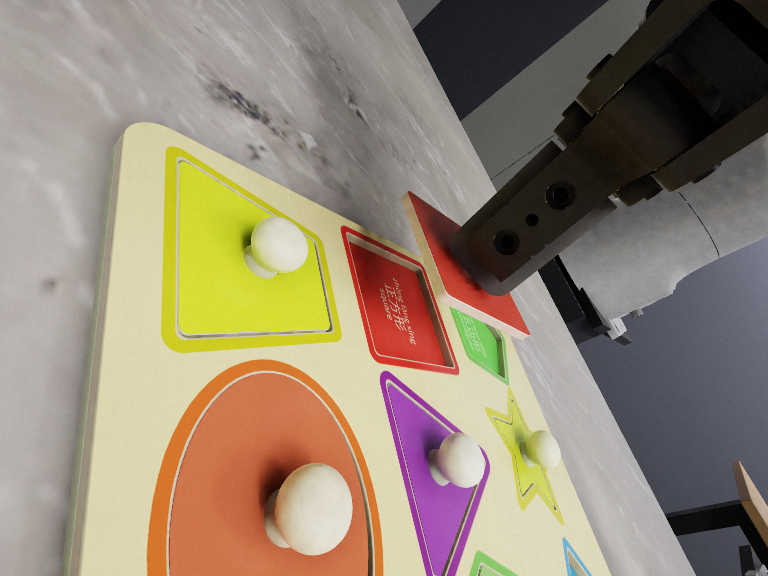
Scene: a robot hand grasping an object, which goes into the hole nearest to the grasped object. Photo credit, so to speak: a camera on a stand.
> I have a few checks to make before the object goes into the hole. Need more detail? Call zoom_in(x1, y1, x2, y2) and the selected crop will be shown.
zoom_in(260, 120, 550, 410)
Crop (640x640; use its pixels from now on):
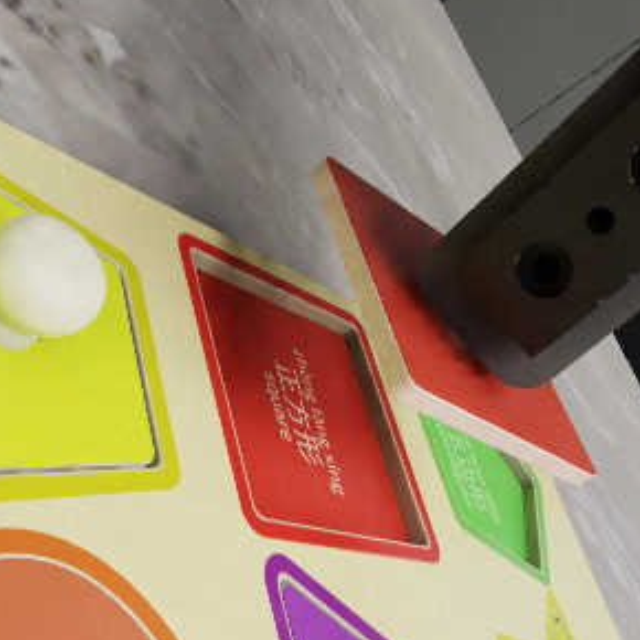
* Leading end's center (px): x=444, y=328
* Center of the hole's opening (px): x=315, y=403
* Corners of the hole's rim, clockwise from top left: x=190, y=246, x=355, y=325, x=431, y=547, x=256, y=517
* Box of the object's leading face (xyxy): [308, 167, 580, 489]
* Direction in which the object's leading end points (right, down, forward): [-0.67, 0.57, 0.48]
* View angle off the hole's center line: 62.3°
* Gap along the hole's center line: 24.1 mm
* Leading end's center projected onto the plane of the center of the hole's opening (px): x=315, y=406
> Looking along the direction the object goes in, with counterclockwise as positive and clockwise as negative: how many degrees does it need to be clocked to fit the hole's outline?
8.5°
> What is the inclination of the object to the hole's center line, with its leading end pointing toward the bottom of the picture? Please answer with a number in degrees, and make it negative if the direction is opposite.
6.4
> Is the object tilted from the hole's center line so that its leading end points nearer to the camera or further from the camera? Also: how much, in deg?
0.3° further
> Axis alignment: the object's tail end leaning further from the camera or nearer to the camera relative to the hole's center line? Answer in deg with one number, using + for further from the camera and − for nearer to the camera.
-0.3
